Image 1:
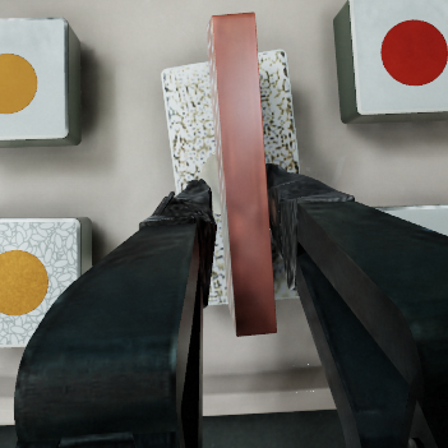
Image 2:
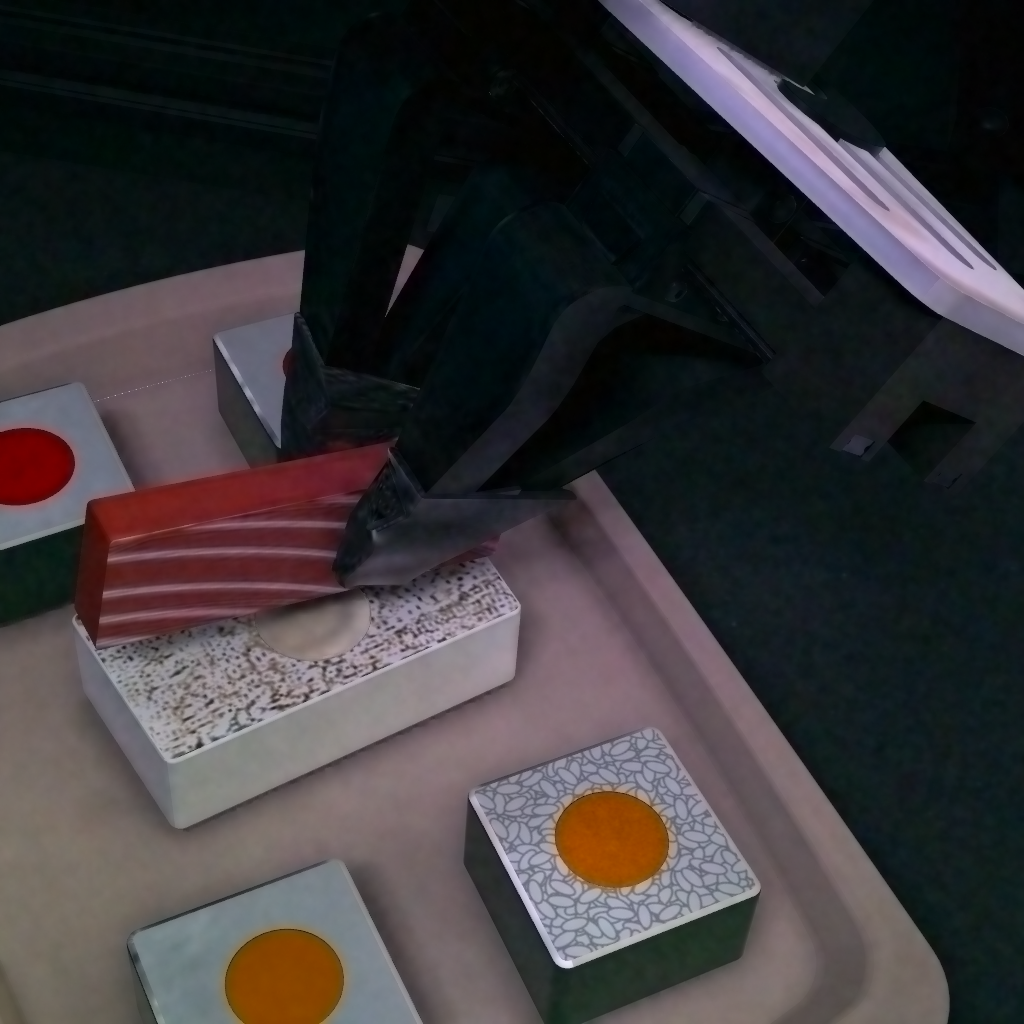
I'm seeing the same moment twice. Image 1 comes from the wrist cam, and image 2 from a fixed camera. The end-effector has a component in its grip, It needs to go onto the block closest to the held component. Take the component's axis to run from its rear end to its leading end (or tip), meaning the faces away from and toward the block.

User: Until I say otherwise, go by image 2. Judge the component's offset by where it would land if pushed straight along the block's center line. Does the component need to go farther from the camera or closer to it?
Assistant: Farther from the camera, by 2.1 mm.

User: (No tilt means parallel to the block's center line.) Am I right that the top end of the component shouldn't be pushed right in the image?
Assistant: Yes

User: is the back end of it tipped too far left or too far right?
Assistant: right

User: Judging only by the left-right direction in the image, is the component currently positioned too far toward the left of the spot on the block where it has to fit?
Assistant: Yes

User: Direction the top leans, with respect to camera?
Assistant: Away from the camera.

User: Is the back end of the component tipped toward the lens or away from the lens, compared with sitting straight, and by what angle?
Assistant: Away from the lens, 4°

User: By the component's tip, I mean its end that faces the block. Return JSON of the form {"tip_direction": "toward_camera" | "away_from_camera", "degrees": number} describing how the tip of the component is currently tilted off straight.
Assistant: {"tip_direction": "toward_camera", "degrees": 4}
